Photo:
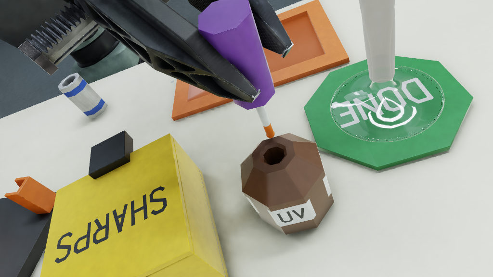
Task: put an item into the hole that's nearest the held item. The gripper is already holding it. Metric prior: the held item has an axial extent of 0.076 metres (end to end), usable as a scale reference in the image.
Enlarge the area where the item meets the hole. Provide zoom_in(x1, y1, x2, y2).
zoom_in(220, 100, 320, 200)
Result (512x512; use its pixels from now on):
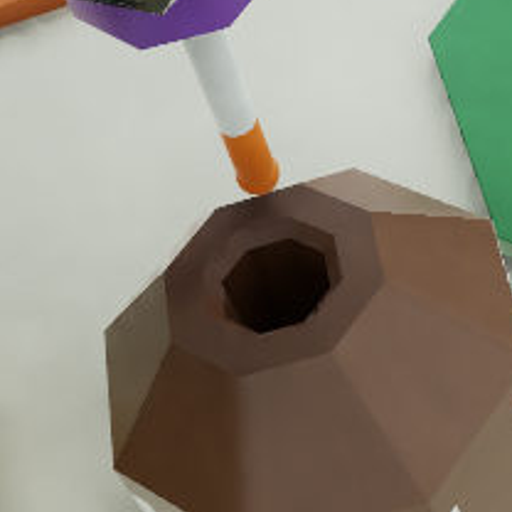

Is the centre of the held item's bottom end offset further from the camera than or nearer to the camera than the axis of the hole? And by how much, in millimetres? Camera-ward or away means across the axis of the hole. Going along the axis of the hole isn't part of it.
further, 9.9 mm

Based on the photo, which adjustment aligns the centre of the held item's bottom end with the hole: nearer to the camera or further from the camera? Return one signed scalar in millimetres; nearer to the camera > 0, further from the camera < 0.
9.9

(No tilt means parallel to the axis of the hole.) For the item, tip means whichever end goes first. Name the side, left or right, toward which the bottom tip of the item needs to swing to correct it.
right

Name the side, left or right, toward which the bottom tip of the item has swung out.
left

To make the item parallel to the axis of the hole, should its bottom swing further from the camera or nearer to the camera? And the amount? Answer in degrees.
nearer, 9°

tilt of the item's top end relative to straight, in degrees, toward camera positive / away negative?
+9°
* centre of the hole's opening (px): [270, 276]
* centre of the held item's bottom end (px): [262, 185]
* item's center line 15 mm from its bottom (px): [229, 101]
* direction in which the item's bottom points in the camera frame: [0.27, 0.52, 0.81]
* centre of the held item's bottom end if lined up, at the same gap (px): [264, 264]
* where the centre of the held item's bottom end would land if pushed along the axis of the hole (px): [268, 197]
